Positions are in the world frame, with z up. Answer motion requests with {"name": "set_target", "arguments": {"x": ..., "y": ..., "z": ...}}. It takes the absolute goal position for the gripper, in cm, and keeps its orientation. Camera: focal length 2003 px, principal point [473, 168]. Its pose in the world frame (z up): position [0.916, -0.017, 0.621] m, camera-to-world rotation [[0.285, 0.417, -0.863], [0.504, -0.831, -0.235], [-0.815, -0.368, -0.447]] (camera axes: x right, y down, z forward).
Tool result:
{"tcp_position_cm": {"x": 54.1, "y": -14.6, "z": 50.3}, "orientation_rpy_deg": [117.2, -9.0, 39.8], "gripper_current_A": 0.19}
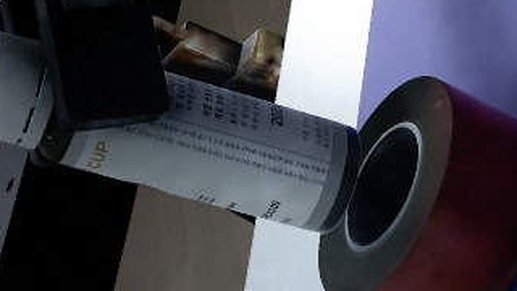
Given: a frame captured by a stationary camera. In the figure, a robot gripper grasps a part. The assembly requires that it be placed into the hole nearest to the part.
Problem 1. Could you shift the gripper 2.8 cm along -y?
{"name": "set_target", "arguments": {"x": 54.1, "y": -17.4, "z": 50.3}}
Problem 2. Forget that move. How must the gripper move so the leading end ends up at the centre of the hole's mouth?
{"name": "set_target", "arguments": {"x": 54.4, "y": -14.2, "z": 49.6}}
